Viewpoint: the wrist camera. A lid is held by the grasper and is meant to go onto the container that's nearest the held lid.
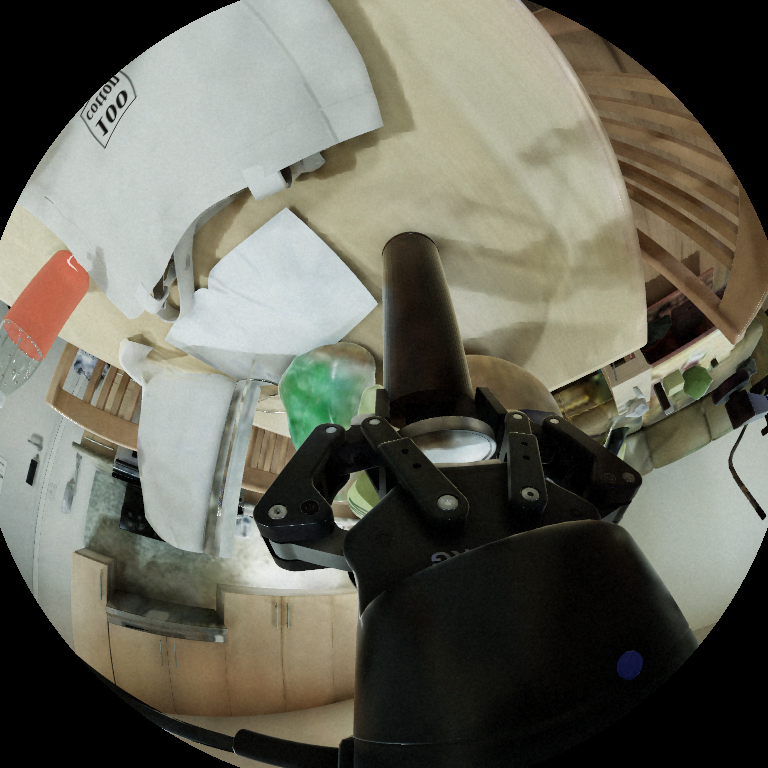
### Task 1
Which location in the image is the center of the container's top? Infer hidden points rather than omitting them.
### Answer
(429, 413)
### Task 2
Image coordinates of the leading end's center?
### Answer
(440, 445)
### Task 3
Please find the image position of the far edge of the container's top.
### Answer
(432, 431)
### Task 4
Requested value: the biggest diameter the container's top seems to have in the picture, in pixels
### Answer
93
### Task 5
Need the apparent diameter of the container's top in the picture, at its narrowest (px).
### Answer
42
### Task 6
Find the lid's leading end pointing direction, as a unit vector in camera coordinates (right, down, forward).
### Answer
[0.00, -0.77, 0.64]
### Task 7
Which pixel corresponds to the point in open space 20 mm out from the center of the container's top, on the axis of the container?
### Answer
(432, 446)
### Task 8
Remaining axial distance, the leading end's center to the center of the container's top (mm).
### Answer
23 mm
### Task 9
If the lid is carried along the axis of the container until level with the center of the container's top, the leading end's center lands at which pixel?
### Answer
(436, 405)
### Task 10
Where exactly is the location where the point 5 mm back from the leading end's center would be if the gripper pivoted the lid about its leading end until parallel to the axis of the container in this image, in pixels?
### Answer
(441, 454)
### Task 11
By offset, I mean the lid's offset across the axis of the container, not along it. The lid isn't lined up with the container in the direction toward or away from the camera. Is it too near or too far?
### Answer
Too near
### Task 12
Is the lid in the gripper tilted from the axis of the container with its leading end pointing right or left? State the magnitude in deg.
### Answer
1° left
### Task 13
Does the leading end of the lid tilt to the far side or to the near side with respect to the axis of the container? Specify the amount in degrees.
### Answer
7° to the far side
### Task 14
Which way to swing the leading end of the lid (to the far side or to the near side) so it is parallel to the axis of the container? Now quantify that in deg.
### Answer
7° to the near side
